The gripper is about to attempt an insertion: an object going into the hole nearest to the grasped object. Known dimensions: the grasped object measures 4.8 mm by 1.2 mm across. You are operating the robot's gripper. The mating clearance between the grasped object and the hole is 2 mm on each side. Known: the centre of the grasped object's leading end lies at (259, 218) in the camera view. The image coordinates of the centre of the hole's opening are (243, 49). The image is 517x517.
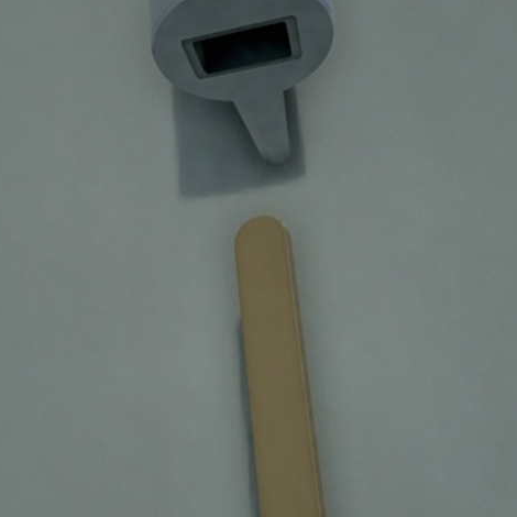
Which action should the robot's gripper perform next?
Twist the object 13° clockwise, as seen from its rear end. Then slide it straight in.
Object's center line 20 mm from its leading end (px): (286, 462)
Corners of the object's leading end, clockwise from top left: (232, 222), (282, 209), (287, 213), (238, 226)
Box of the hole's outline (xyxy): [191, 20, 292, 74]
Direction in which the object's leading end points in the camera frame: [-0.09, -0.96, 0.27]
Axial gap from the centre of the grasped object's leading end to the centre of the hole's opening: 17.0 mm
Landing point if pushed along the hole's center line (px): (241, 49)
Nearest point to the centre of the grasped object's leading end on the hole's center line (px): (261, 218)
